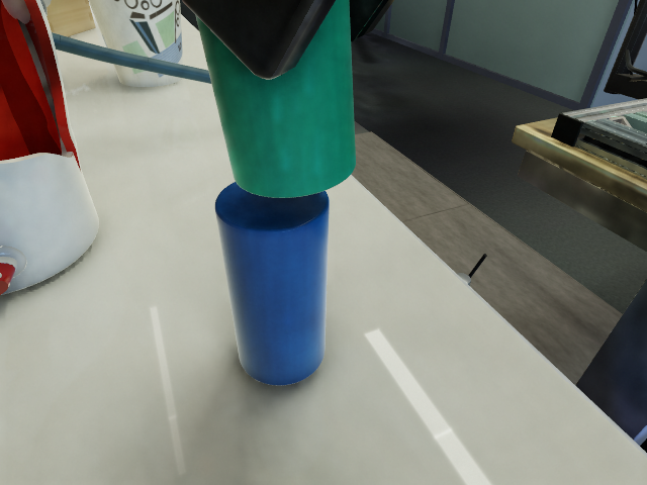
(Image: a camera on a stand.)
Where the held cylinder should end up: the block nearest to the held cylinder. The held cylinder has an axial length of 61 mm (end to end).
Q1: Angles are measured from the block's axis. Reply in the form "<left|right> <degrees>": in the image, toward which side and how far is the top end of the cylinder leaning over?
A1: left 6
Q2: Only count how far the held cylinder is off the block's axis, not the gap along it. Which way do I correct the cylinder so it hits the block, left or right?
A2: left
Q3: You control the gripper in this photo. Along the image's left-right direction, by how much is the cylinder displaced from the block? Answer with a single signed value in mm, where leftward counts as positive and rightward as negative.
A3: -6.0 mm
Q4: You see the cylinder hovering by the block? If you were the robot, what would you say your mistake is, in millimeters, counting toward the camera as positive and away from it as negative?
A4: +2.6 mm
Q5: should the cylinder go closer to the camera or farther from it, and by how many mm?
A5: farther from the camera, 2.6 mm
